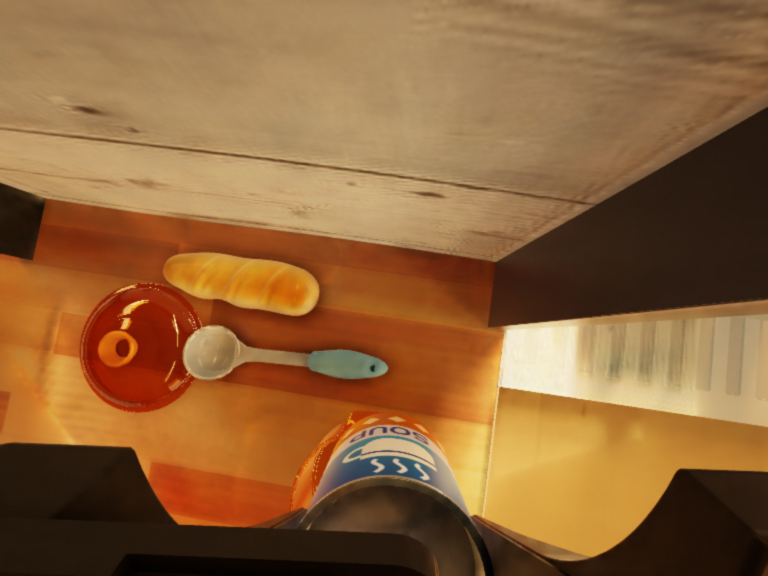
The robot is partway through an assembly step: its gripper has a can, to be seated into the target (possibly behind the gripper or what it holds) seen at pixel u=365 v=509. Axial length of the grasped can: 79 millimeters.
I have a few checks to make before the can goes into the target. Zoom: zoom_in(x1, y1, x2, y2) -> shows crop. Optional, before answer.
zoom_in(180, 176, 580, 576)
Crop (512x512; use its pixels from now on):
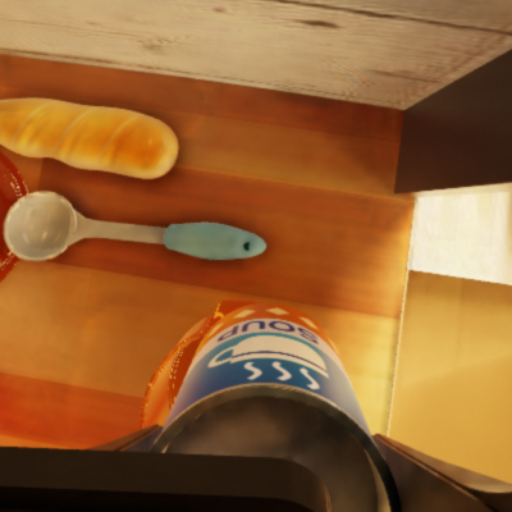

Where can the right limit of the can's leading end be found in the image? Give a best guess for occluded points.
(344,393)

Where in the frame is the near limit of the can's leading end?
(277,303)

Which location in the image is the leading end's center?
(267,382)

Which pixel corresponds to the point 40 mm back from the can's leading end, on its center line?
(266,437)

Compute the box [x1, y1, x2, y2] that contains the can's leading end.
[190, 302, 345, 463]

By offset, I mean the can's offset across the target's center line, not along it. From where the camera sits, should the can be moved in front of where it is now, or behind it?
behind

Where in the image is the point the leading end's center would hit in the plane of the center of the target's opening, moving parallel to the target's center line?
(267,379)

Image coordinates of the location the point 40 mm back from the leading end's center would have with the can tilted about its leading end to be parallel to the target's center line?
(264,436)

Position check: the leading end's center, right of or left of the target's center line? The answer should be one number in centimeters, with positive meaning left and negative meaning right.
-1.0

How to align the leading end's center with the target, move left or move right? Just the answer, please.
Left

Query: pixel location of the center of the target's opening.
(237,427)

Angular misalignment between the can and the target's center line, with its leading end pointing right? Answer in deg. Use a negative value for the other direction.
-1

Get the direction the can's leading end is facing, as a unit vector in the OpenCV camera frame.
[0.02, 0.08, 1.00]
